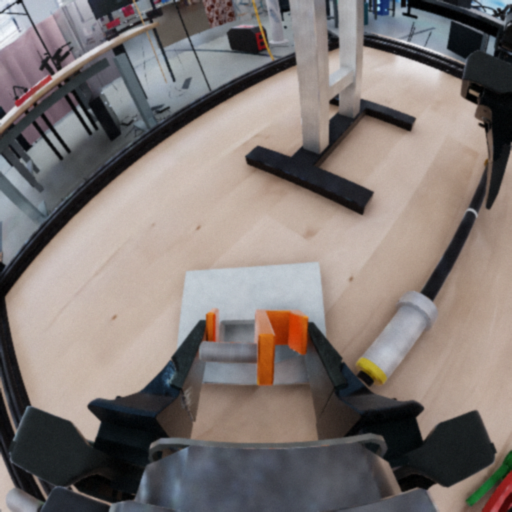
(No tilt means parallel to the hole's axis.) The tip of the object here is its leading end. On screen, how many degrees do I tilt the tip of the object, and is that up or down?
26°, down
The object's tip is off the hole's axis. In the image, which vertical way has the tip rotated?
Up
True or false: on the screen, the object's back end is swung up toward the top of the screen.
False
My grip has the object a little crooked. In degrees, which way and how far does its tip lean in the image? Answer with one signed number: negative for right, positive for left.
10°
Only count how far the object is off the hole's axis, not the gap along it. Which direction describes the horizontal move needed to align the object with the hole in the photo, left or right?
Right
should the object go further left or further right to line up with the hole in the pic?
further right
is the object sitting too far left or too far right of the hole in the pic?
too far left
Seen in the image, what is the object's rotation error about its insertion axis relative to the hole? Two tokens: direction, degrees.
clockwise 3
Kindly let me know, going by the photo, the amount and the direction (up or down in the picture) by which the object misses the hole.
Up, 4.6 mm
